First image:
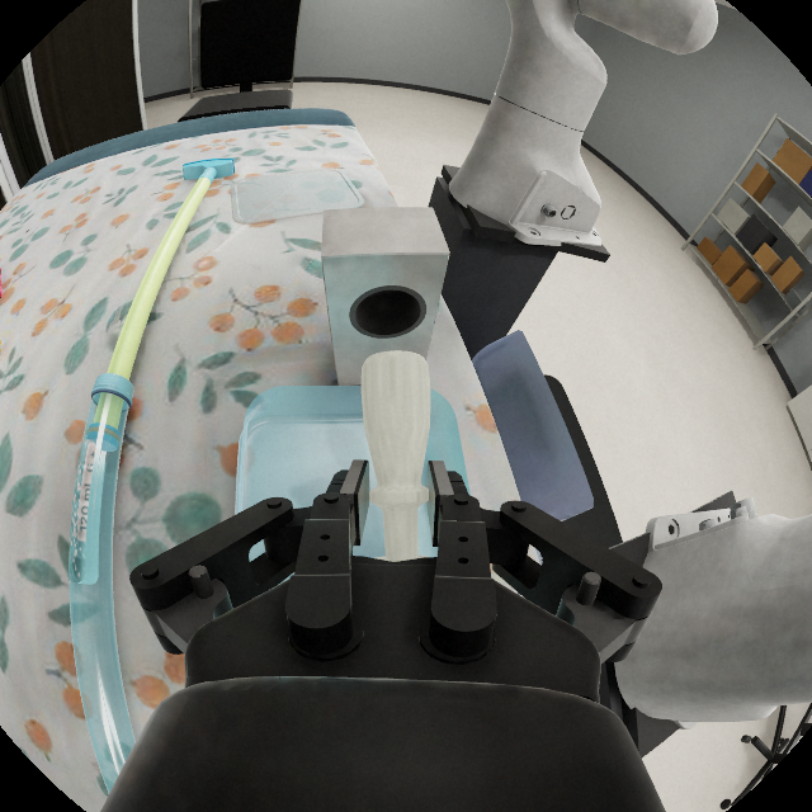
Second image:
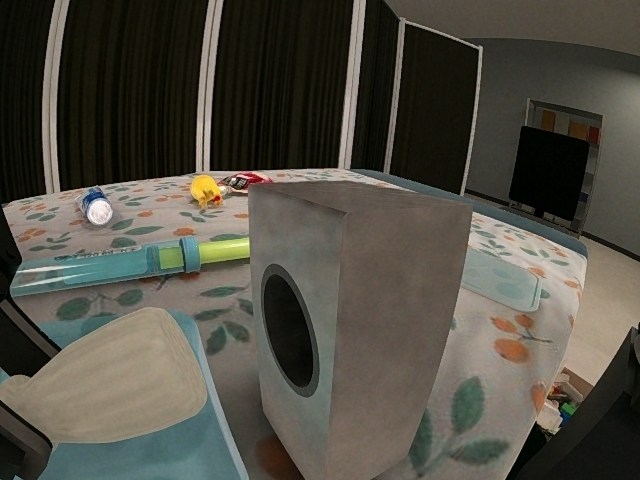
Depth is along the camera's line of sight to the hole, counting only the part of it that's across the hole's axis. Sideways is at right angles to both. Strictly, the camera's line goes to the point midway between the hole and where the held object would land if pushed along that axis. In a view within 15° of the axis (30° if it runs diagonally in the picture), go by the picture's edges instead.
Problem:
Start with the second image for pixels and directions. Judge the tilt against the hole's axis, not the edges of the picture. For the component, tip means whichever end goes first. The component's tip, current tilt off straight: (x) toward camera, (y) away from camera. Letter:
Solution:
x
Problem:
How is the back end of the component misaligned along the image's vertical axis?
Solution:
Tilted down
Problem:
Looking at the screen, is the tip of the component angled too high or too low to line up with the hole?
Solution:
Too high
